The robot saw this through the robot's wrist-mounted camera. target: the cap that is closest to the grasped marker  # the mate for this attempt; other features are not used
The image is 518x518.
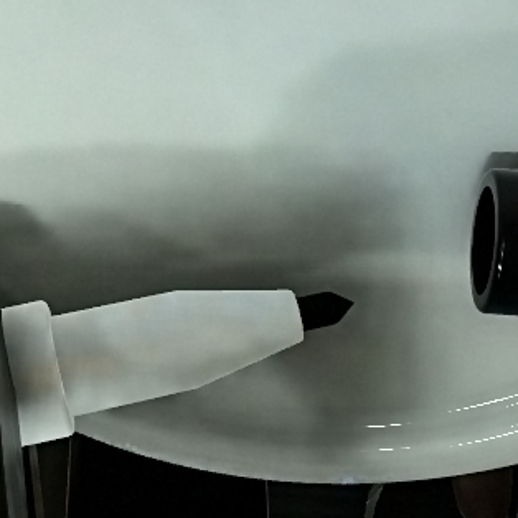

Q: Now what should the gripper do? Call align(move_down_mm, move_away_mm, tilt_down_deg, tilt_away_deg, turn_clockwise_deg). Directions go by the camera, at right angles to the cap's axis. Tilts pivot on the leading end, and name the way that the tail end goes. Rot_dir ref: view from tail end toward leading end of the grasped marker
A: align(-4.9, -2.8, -16, 1, 0)
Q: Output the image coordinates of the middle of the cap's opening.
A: [483, 240]
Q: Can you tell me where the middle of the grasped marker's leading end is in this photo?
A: [354, 302]
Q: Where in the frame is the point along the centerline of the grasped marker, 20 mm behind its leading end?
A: [75, 364]
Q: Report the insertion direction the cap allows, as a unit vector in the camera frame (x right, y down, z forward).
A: [0.99, 0.07, -0.09]
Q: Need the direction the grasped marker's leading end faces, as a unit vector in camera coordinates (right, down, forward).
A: [0.97, -0.22, -0.06]
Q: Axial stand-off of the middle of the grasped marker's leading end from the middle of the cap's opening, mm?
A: 8.0 mm
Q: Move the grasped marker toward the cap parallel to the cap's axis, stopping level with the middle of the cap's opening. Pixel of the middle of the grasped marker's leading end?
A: [470, 310]
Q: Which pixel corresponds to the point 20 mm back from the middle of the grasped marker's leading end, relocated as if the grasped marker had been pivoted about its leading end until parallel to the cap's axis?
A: [69, 283]
